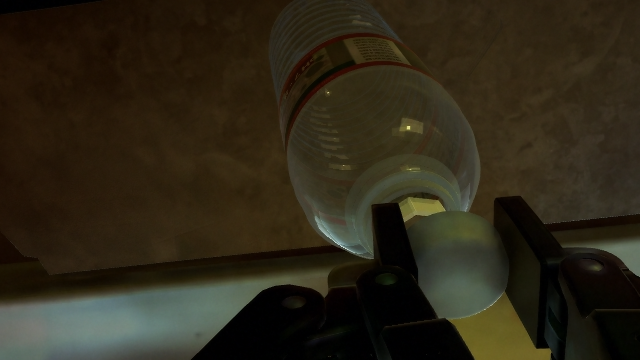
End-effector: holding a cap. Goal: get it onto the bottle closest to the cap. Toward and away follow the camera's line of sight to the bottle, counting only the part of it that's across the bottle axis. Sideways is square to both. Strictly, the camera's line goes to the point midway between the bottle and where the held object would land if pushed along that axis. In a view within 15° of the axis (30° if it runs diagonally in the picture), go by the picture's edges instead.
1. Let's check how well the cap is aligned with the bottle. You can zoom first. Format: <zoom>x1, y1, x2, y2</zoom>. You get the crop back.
<zoom>320, 120, 520, 320</zoom>
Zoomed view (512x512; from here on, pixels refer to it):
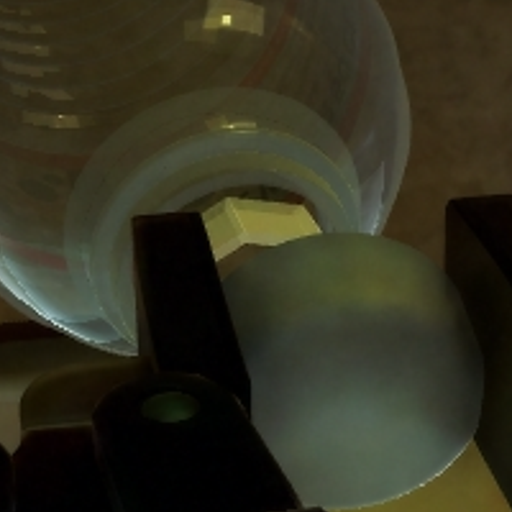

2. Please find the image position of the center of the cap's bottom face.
x=327, y=344

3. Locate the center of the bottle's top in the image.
x=258, y=319

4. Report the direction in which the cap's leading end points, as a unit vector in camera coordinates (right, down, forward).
[-0.01, -0.52, 0.85]

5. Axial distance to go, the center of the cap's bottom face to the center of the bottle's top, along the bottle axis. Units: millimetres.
10 mm

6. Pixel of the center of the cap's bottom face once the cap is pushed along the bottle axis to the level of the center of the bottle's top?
x=298, y=288

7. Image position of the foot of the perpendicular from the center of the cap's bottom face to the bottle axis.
x=285, y=376

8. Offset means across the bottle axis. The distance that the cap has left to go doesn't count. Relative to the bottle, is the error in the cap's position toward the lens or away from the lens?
Toward the lens

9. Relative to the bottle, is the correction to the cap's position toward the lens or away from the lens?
Away from the lens

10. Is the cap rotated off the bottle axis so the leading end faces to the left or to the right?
Right

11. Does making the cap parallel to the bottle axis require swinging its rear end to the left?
No

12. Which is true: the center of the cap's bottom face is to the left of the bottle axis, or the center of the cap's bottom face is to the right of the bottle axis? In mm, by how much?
5 mm right
